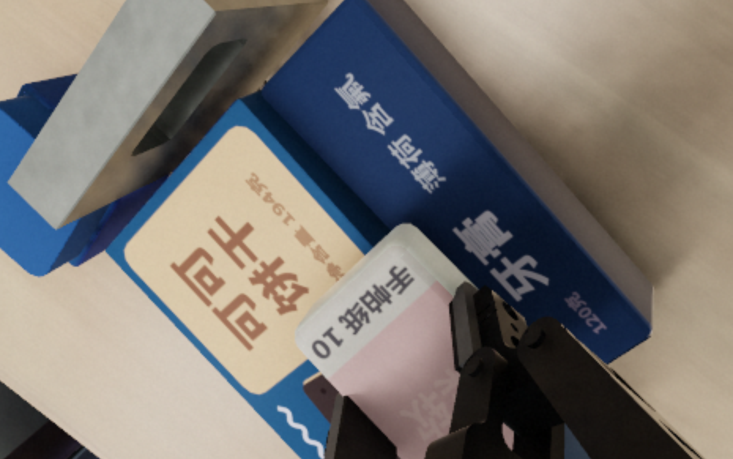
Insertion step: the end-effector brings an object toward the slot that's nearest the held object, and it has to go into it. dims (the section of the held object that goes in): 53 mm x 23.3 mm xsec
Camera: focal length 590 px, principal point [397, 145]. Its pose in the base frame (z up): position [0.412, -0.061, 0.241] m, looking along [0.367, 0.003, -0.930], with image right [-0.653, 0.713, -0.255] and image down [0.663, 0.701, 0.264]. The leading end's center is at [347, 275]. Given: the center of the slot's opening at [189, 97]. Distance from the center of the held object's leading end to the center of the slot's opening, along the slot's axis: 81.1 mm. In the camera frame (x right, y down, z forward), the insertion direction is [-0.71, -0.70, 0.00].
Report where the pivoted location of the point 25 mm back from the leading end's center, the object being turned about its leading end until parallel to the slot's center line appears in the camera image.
[401, 328]

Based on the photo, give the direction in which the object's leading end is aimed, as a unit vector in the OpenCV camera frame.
[-0.70, -0.71, -0.01]

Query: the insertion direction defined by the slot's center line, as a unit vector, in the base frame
[0.00, -1.00, 0.00]

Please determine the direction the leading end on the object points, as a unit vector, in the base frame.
[-0.02, -1.00, 0.00]

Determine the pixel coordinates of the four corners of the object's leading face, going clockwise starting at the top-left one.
[308, 307], [404, 217], [393, 238], [288, 335]

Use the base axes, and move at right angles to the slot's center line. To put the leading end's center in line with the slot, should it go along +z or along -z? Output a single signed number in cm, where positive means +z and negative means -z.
-1.0

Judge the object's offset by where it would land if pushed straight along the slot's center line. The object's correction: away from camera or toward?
Away from the camera.

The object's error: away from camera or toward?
Toward the camera.

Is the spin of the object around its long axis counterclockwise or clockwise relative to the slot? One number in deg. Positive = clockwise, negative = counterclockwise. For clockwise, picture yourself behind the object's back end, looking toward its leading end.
7

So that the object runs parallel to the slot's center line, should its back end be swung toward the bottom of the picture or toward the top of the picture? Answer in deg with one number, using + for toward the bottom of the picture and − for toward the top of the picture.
-1

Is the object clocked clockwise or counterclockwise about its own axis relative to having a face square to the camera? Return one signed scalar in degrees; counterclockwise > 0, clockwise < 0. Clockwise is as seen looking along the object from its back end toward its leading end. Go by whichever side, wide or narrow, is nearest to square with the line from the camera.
26
